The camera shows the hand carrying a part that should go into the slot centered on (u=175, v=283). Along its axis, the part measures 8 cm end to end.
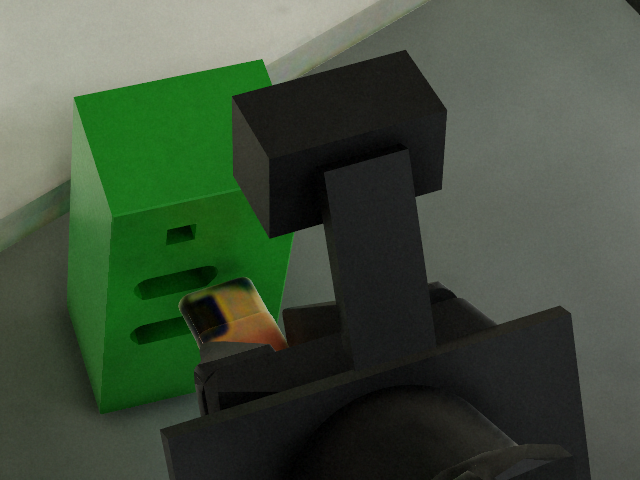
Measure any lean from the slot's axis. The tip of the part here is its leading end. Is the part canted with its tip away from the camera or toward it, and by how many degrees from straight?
Tip away from the camera, 9°
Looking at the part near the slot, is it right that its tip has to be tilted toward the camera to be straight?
Yes
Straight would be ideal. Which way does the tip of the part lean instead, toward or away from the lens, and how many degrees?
Away from the lens, 9°
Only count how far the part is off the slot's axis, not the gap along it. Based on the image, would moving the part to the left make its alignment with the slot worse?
No
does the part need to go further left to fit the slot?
yes
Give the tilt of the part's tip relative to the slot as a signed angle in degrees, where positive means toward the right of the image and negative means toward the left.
-8°
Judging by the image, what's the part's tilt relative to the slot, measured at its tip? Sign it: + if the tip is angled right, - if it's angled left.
-8°
